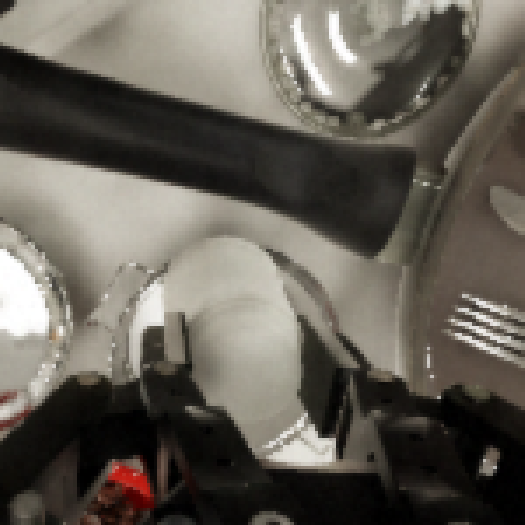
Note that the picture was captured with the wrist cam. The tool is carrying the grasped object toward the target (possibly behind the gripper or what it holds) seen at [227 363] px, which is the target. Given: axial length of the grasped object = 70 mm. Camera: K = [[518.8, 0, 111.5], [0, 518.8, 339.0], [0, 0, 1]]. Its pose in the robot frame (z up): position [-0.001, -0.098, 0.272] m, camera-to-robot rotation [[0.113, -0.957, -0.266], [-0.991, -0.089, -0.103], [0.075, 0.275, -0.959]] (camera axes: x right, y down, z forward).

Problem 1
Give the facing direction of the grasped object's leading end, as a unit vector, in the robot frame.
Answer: [0.18, -0.12, -0.98]
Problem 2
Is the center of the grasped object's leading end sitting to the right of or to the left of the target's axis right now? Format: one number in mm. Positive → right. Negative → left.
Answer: -6.7
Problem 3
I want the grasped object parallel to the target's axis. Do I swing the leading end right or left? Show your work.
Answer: Leading end at [220, 293]
50 mm back along its center line: [239, 351]
If it were straight, that would be at [266, 325]
The difference has a component of 23.2 px left
At about 3.24 px/mm, that's 23.2 / 3.24 = 7.2 mm
Its tail end leans asin(7.2 / 50) = 8° that way, so its leading end points right
=> Left
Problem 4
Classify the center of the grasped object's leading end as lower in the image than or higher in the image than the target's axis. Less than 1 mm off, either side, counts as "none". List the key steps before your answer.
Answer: Leading end at [220, 293], target at [227, 363]
Gap along the axis ≈ 6.6 mm
Pushed straight in, it lands at [216, 290]
Its miss has a component of 73.3 px toward the top of the picture
Scale that way ≈ 2.35 px/mm
Offset = 73.3 / 2.35 = 31.2 mm
=> Higher
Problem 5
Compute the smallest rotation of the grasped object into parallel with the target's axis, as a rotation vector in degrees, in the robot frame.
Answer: [7, 11, 0]
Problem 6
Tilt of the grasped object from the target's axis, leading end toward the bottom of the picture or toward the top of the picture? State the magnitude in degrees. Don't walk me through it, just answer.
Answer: 10° up
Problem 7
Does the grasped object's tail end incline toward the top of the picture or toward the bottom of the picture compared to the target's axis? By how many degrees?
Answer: 10° down
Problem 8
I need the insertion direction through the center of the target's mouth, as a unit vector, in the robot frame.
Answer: [0.00, 0.00, -1.00]
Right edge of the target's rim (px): [338, 360]
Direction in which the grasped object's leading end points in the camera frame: [0.07, -0.43, 0.90]
